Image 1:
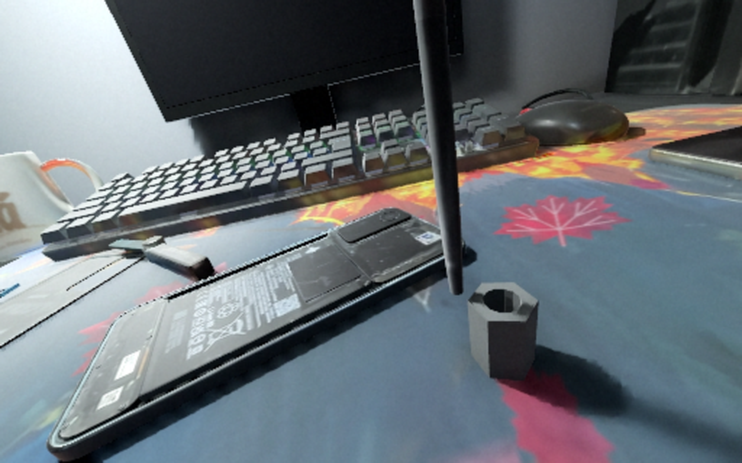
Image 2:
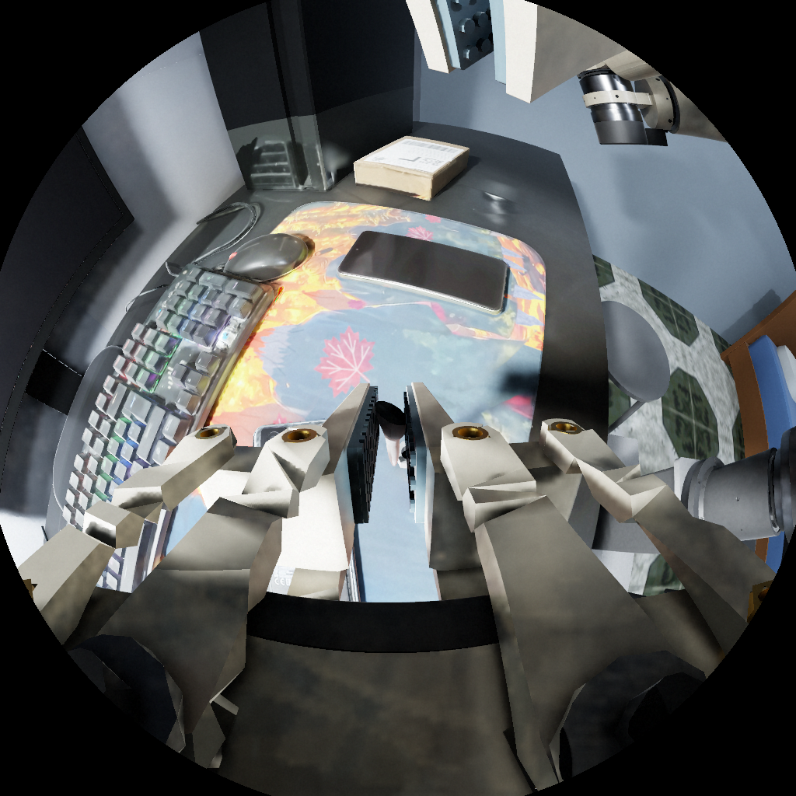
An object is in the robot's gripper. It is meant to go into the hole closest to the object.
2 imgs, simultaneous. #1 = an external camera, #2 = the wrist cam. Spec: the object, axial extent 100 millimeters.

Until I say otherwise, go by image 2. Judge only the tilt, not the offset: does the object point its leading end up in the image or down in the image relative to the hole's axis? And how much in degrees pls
Up, 0.3°

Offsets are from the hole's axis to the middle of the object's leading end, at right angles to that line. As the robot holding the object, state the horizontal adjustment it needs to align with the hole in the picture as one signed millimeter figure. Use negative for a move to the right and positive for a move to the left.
-9 mm

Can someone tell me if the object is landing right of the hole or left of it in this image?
It's landing left of it.

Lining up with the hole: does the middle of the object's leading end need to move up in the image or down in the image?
Up

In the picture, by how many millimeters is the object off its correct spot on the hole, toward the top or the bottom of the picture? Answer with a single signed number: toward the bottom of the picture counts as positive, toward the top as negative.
+7 mm
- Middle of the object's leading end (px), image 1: (456, 291)
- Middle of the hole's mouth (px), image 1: (501, 300)
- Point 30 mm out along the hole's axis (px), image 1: (501, 193)
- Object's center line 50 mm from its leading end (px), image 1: (438, 100)
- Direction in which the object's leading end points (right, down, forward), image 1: [0.21, 0.87, 0.44]
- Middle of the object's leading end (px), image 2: (394, 463)
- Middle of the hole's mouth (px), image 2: (408, 452)
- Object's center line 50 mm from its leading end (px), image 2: (393, 447)
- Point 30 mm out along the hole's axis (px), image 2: (409, 441)
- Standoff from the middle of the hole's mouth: 1 mm
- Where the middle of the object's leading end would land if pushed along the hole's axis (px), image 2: (394, 463)
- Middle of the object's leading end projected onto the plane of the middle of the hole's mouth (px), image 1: (456, 292)

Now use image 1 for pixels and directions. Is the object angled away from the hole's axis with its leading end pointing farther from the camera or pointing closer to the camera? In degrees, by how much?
Farther, 0.4°
